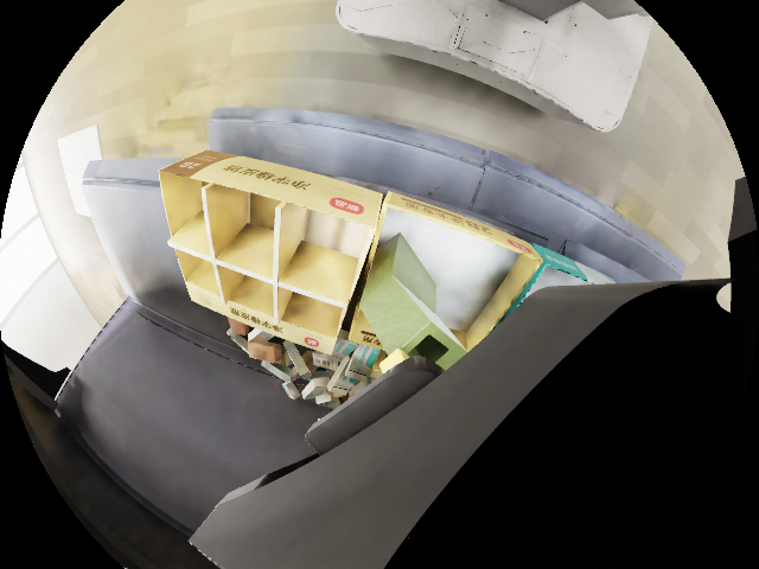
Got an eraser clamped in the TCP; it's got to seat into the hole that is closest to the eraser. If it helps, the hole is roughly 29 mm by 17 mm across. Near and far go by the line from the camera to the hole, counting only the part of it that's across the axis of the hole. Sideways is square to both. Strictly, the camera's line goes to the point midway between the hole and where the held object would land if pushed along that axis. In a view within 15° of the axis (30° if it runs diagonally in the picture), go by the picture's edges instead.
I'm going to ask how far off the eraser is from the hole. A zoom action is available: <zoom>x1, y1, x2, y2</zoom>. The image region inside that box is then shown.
<zoom>310, 290, 480, 460</zoom>
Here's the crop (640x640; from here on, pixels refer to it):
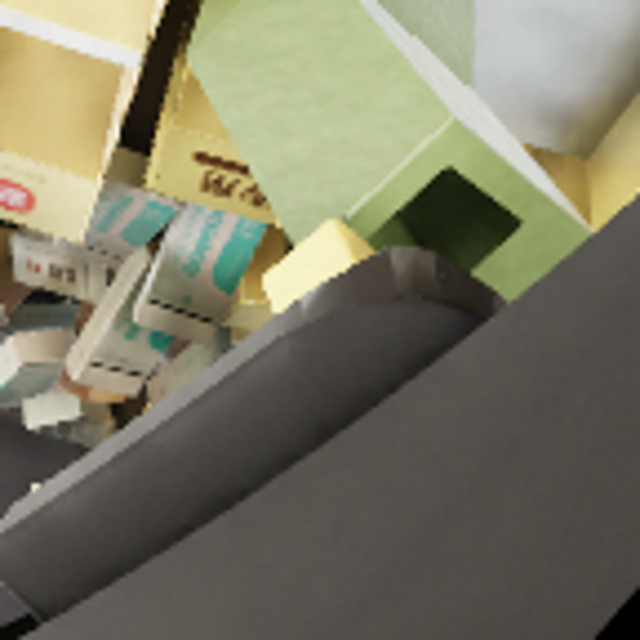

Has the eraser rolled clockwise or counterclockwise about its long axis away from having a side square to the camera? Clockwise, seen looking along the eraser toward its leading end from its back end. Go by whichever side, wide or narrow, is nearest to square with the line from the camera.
counterclockwise

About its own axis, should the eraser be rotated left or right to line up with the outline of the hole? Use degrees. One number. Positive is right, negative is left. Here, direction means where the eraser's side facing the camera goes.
-3.3

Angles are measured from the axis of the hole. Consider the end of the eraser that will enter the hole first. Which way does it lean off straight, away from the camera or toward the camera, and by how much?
Away from the camera, 14.9°

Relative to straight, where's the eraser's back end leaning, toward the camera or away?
It's leaning toward the camera.

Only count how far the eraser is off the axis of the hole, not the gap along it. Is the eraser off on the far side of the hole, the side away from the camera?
No
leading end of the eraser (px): (349, 288)
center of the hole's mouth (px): (449, 233)
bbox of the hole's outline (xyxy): [361, 164, 525, 290]
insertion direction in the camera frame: [-0.39, -0.53, 0.75]
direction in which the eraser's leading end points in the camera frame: [-0.25, -0.37, 0.89]
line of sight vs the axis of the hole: 59.8°
